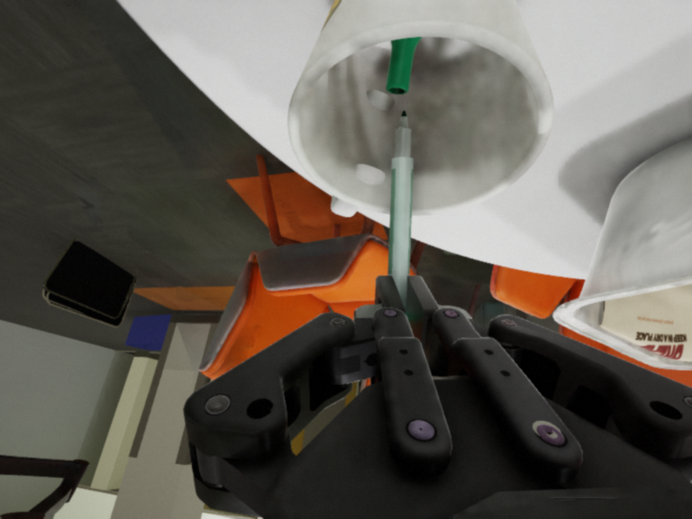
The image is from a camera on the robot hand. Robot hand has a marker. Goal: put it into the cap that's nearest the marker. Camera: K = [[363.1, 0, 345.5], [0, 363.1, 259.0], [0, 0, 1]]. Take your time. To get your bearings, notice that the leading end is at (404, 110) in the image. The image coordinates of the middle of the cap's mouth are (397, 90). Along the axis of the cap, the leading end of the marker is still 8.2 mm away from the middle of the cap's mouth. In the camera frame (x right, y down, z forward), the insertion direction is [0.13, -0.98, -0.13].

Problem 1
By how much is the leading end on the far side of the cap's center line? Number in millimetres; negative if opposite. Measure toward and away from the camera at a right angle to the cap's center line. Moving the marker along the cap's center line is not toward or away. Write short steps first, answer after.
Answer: Leading end at (404, 110), cap at (397, 90)
Gap along the axis ≈ 8.2 mm
Pushed straight in, it lands at (406, 91)
Its miss has a component of 0.1 px towards the camera
Scale that way ≈ 0.77 px/mm
Offset = 0.1 / 0.77 = 0.1 mm
Answer: -0.1

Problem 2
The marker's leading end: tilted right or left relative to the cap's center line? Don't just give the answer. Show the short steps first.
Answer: Leading end at (404, 110)
50 mm back along its center line: (400, 221)
If it were straight, that would be at (388, 220)
The difference has a component of 12.0 px right
At about 2.15 px/mm, that's 12.0 / 2.15 = 5.6 mm
Its back end leans asin(5.6 / 50) = 6° that way, so its leading end points left
Answer: left

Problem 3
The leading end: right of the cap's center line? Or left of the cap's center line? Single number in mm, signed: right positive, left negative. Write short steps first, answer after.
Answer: Leading end at (404, 110), cap at (397, 90)
Gap along the axis ≈ 8.2 mm
Pushed straight in, it lands at (406, 91)
Its miss has a component of 9.8 px right
Scale that way ≈ 2.23 px/mm
Offset = 9.8 / 2.23 = 4.4 mm
Answer: +4.4
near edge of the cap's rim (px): (397, 88)
